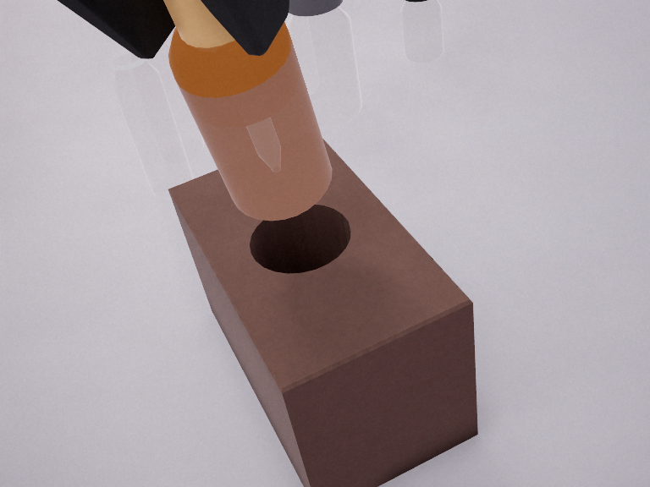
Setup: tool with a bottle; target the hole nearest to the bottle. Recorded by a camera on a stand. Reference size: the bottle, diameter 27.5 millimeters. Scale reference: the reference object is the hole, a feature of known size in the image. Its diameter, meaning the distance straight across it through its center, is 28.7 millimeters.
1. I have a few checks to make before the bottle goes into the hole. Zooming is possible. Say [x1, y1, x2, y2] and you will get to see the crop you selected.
[90, 0, 460, 370]
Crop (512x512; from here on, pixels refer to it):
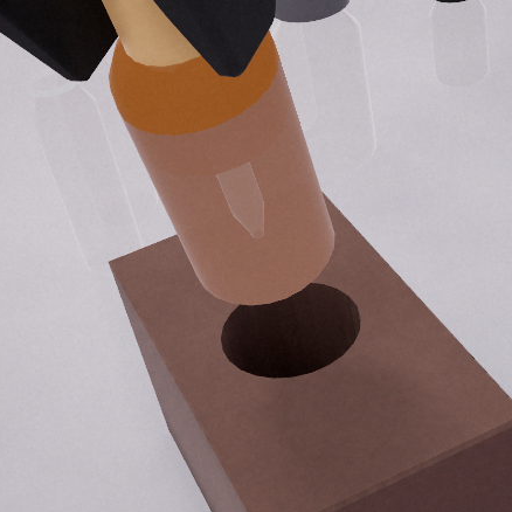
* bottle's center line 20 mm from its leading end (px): [237, 179]
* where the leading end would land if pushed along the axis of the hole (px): [283, 326]
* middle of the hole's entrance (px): [290, 328]
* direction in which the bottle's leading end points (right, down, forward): [0.22, 0.61, 0.76]
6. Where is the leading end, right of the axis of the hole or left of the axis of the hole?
left
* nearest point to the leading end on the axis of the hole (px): [273, 255]
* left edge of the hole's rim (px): [220, 344]
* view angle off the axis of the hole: 49°
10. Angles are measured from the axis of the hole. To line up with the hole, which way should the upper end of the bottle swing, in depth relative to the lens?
Away from the lens
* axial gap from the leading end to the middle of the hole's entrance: 1.9 cm
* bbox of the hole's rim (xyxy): [220, 282, 361, 378]
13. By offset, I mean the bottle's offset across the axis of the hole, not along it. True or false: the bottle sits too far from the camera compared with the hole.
True
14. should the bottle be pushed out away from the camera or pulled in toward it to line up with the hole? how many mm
pulled in toward the camera, 1 mm
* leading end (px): [266, 253]
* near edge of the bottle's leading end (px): [279, 305]
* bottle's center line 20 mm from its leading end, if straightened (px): [245, 166]
